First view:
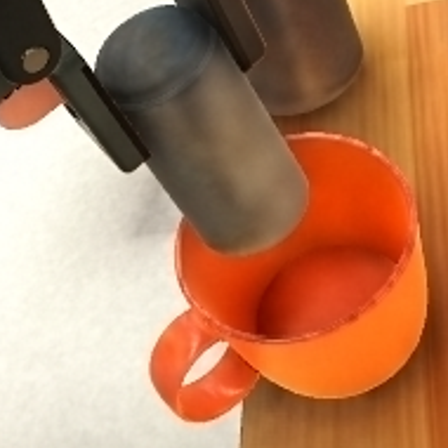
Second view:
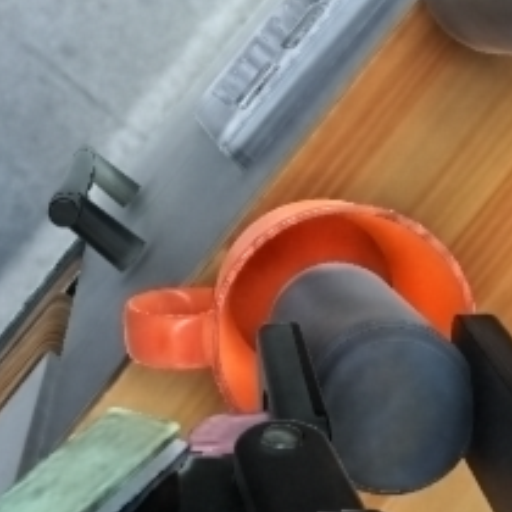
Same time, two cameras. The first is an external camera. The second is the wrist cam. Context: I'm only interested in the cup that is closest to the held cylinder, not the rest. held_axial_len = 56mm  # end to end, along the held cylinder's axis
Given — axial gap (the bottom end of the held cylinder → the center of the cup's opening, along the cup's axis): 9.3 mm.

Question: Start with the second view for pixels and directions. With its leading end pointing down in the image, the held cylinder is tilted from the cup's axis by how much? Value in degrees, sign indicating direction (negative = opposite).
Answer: +3
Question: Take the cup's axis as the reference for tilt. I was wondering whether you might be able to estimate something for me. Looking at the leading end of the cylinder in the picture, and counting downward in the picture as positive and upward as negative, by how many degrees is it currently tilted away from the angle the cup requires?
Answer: +3°
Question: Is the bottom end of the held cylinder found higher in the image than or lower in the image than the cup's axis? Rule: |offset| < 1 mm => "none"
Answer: Higher
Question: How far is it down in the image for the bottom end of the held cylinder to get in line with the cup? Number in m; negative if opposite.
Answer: +0.0046
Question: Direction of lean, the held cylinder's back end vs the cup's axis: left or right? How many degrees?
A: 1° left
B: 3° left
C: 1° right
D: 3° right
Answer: B
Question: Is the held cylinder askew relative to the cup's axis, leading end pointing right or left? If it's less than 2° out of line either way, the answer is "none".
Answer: Right
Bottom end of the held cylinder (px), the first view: [252, 206]
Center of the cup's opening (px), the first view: [289, 229]
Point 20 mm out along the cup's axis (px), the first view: [262, 178]
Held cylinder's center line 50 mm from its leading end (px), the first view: [156, 62]
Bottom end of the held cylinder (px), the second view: [335, 329]
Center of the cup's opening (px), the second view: [344, 337]
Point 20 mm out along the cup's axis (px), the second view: [366, 367]
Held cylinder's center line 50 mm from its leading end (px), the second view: [387, 405]
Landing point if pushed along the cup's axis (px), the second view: [326, 317]
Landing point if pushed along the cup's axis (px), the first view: [264, 228]
